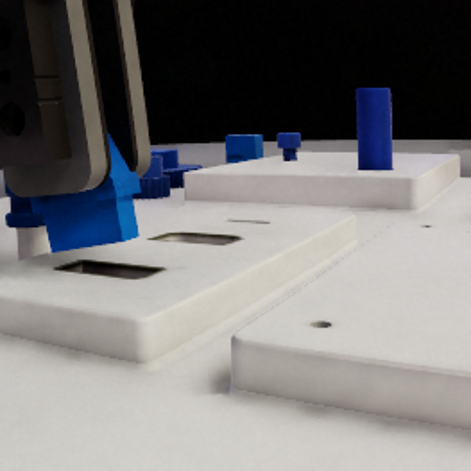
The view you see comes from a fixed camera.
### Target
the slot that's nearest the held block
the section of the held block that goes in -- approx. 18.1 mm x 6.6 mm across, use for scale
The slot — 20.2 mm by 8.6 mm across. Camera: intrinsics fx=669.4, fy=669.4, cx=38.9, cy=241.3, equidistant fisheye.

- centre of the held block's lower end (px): x=94, y=245
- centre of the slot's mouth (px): x=108, y=268
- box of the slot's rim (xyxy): [56, 260, 161, 278]
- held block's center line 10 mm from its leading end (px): x=85, y=197
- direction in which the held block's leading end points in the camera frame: [0.20, 0.98, 0.05]
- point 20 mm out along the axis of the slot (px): x=102, y=170
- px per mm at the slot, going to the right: 4.9
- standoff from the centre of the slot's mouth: 4.8 mm
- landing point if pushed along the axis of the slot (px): x=96, y=268
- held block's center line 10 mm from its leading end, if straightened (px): x=91, y=196

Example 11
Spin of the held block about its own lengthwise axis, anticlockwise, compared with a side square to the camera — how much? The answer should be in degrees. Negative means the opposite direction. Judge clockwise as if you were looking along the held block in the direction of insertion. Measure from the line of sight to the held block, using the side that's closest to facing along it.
-33.3

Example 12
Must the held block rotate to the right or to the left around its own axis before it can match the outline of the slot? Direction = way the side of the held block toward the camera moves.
left

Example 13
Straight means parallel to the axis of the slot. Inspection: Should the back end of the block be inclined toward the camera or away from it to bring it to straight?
The back end should be inclined 6.1° toward the camera.

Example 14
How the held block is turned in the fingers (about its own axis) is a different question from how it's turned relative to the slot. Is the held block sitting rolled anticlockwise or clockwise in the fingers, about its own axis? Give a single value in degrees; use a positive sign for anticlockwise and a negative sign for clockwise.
4.2

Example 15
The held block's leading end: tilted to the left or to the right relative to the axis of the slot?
right

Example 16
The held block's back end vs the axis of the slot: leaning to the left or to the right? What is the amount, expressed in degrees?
left, 8.1°
